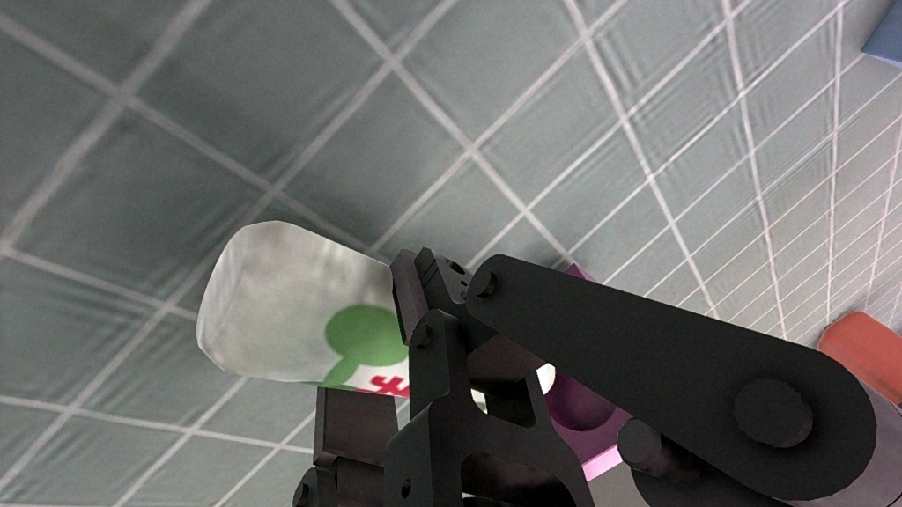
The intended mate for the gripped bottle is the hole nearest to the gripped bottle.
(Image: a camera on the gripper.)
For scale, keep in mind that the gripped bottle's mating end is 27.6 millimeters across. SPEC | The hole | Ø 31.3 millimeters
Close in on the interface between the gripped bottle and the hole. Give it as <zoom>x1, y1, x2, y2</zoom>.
<zoom>280, 97, 690, 507</zoom>
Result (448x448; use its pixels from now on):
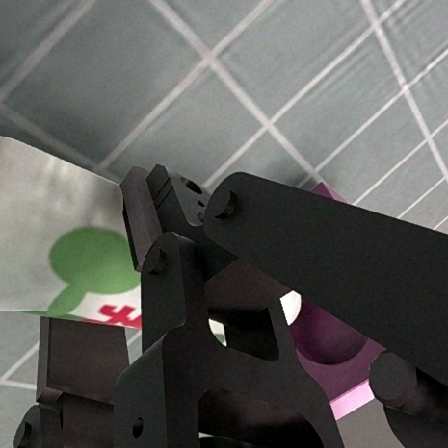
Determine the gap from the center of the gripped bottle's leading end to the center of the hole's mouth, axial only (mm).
8
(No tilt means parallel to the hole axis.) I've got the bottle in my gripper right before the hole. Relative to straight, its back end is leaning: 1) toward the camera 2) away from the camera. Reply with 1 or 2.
2
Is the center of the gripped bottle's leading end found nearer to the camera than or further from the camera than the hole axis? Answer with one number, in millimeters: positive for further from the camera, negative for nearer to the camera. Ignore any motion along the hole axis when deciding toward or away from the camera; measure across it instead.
13
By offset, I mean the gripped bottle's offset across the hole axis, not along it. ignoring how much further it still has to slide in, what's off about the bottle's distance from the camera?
it's too far
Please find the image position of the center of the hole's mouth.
[326, 316]
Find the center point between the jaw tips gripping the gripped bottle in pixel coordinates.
[120, 256]
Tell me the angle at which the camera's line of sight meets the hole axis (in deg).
26
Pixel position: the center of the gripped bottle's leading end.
[282, 302]
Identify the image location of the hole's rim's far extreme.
[288, 302]
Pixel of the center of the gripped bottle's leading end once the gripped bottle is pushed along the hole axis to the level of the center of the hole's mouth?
[292, 306]
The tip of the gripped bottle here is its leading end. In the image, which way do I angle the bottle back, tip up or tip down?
Tip down
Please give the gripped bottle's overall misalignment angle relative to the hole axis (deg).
9
